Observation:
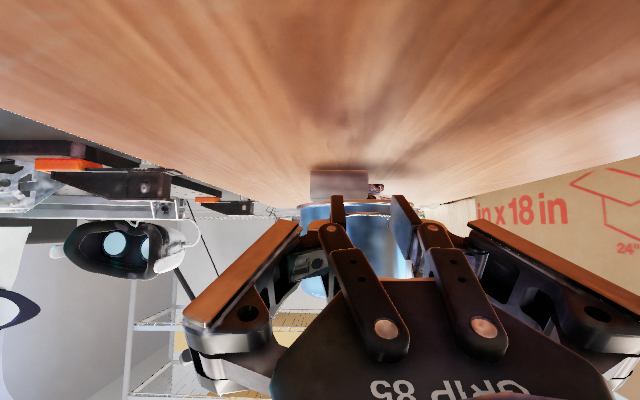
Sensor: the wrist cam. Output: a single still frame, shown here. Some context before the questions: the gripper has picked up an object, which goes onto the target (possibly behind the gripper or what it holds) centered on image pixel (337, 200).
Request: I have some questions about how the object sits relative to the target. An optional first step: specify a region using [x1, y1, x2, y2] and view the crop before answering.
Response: [260, 120, 460, 320]
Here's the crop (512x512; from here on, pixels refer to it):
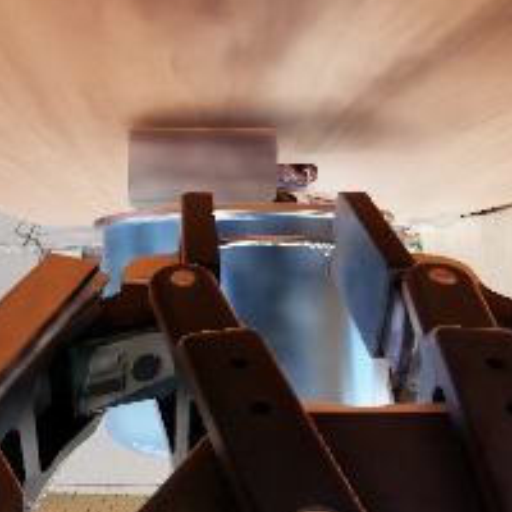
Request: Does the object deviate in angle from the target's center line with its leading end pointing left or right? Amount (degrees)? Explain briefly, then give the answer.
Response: Leading end at [239, 220]
30 mm back along its center line: [241, 311]
If it were straight, that would be at [240, 311]
The difference has a component of 1.3 px right
At about 3.09 px/mm, that's 1.3 / 3.09 = 0.4 mm
Its back end leans asin(0.4 / 30) = 1° that way, so its leading end points left
Answer: 1° left
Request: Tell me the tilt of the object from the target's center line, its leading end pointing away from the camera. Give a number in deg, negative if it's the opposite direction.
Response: 0
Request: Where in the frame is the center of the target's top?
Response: [198, 205]
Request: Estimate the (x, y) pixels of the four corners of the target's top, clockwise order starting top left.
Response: [126, 200], [277, 200], [261, 210], [128, 209]
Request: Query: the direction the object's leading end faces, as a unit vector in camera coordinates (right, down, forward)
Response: [-0.01, -0.99, 0.12]
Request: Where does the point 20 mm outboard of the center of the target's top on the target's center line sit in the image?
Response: [198, 265]
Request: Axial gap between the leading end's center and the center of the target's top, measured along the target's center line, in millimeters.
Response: 5.2 mm
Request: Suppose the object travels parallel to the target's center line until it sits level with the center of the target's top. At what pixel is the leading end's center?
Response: [239, 204]
